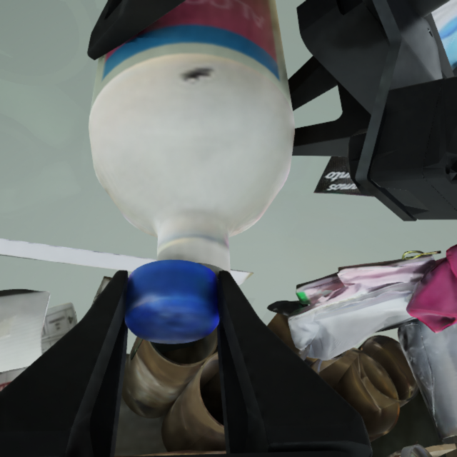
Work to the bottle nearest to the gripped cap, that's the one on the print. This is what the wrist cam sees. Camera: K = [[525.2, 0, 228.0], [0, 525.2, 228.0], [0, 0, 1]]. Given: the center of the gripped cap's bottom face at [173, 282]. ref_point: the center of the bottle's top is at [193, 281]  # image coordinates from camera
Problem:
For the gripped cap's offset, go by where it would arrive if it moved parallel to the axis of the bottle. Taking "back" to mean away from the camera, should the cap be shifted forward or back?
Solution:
back

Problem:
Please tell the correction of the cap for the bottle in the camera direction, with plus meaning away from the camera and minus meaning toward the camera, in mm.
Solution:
+3.2 mm

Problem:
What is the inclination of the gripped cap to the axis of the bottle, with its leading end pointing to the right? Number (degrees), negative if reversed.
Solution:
0.1

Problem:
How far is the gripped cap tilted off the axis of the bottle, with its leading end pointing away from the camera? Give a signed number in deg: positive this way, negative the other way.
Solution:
0.0
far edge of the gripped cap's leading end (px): [173, 303]
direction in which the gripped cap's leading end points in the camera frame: [-0.04, -0.82, 0.57]
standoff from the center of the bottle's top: 2.1 mm
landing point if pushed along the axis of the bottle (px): [173, 277]
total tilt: 0.1°
